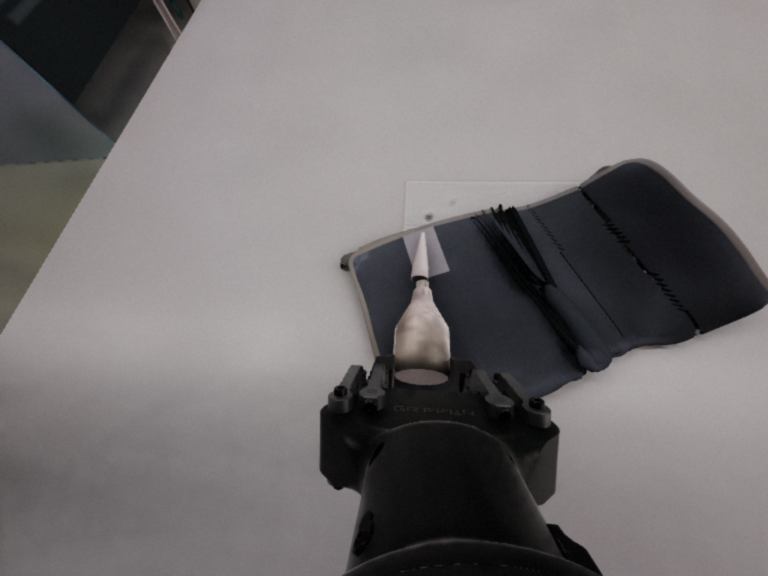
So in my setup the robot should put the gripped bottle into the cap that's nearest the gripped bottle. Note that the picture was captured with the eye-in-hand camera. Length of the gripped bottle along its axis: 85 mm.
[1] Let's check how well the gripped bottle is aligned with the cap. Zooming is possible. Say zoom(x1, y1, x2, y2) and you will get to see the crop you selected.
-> zoom(370, 250, 470, 350)
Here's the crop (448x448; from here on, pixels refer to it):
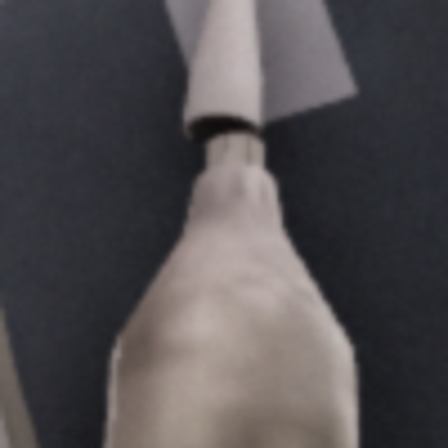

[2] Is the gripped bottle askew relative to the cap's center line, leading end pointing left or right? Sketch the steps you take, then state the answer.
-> Leading end at x=235, y=149
50 mm back along its center line: x=232, y=376
If it were straight, that would be at x=218, y=389
The difference has a component of 12.2 px right
At about 5.53 px/mm, that's 12.2 / 5.53 = 2.2 mm
Its rear end leans asin(2.2 / 50) = 3° that way, so its leading end points left
=> Left

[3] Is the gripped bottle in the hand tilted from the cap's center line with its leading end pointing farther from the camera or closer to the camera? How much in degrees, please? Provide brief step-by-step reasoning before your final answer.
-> If it were straight, the gripped bottle would be seen about 63° from end-on
It's seen about 55° from end-on
Its rear end leans 63 - 55 = 8° closer to the camera, so its leading end points farther from the camera
=> 8 degrees farther
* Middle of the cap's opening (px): x=221, y=130
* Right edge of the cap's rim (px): x=255, y=133
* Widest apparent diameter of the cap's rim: 67 px
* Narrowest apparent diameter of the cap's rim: 31 px
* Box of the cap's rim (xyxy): [188, 115, 255, 146]
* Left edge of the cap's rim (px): x=188, y=128
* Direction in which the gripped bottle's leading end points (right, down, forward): [0.09, -0.83, 0.55]
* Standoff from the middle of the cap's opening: 2.6 mm
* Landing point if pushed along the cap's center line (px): x=236, y=137
